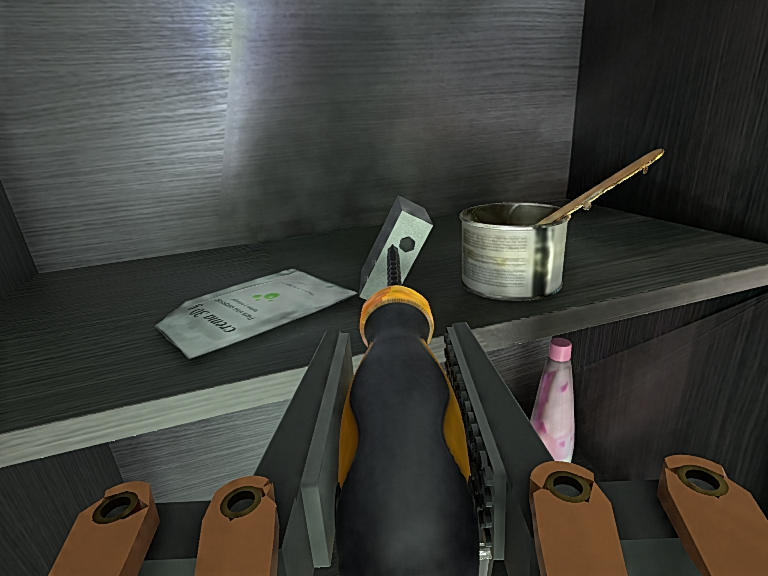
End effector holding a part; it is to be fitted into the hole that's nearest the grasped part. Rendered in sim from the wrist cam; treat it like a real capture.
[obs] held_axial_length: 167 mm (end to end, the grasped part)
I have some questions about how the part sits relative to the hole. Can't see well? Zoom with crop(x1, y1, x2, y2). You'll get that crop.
crop(330, 190, 430, 290)
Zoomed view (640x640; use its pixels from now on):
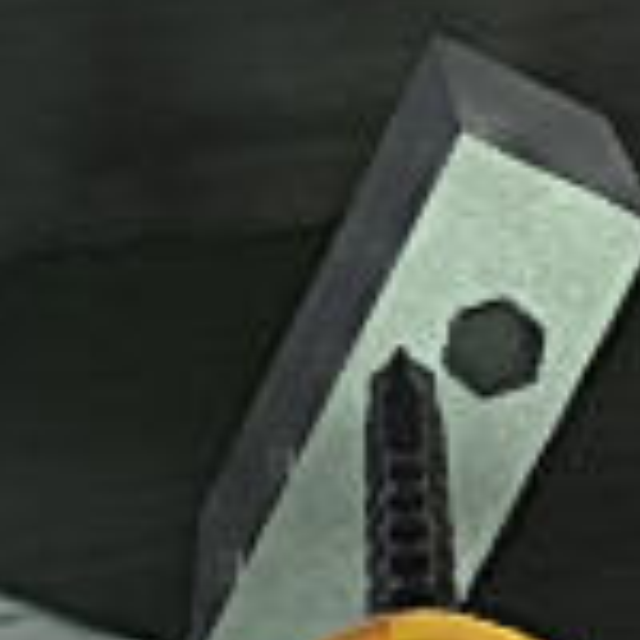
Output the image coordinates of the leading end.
[400, 357]
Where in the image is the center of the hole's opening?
[494, 348]
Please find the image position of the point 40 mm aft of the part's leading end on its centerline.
[411, 574]
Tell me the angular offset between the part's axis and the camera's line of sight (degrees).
21°
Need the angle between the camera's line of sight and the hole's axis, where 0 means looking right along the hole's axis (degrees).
17°
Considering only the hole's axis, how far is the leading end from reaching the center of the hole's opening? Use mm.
27 mm
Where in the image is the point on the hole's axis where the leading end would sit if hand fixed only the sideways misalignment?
[517, 440]
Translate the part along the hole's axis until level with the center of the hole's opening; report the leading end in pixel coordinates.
[389, 273]
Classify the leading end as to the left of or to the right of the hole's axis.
Left
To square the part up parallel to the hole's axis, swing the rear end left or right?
Right
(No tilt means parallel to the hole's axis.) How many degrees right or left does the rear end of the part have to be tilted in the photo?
2° right.
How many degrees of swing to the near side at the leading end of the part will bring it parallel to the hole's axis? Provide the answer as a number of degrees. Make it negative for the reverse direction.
-4
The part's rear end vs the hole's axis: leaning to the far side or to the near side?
Far side
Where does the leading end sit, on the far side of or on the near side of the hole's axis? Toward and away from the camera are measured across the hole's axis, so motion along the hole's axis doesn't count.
Near side
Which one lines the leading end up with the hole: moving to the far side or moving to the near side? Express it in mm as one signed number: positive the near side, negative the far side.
-9
